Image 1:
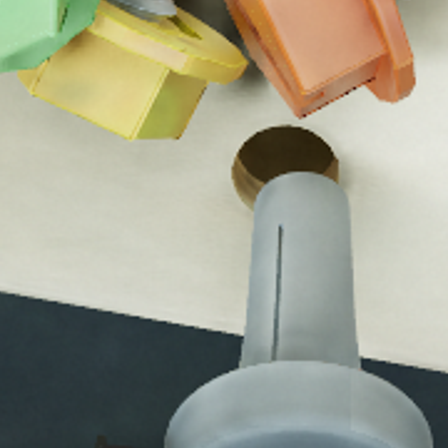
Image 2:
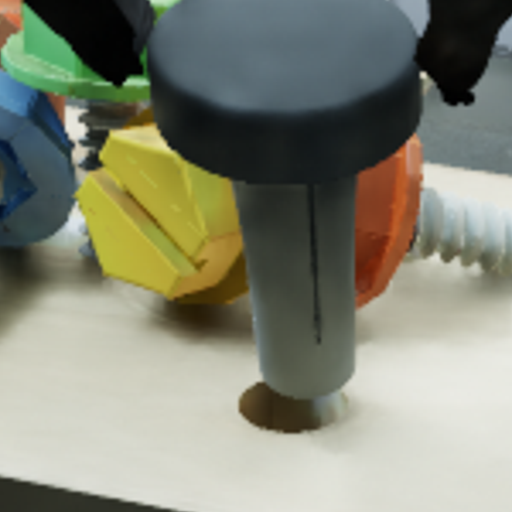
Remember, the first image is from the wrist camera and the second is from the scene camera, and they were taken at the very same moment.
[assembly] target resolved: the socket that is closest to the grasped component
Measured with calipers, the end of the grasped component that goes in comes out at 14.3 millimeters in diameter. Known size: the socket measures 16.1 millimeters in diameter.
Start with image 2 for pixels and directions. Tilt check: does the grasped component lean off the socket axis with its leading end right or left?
Right
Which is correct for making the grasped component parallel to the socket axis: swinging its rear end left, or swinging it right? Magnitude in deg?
Right, 3°
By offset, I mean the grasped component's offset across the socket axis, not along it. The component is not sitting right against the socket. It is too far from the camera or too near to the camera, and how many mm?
Too near to the camera, by 1.9 mm.
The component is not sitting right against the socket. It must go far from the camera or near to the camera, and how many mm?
Far from the camera, by 1.9 mm.
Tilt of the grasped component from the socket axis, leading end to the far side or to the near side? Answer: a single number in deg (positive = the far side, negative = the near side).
14
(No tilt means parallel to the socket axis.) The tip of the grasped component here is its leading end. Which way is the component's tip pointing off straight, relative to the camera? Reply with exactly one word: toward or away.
away
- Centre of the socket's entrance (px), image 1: (285, 174)
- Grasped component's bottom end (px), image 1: (302, 206)
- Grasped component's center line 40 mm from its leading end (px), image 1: (299, 417)
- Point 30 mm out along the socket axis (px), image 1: (283, 273)
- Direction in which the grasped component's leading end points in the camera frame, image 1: [-0.02, -0.64, 0.77]
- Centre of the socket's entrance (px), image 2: (293, 402)
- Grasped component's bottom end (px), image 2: (308, 365)
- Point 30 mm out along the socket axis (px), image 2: (290, 220)
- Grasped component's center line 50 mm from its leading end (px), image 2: (287, 72)
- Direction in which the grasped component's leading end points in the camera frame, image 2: [-0.07, 0.71, 0.71]
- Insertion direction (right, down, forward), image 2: [-0.08, 0.85, 0.52]
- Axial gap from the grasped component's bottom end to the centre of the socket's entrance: 7.7 mm
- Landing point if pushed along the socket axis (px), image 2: (308, 409)
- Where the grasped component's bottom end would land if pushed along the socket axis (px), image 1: (302, 183)
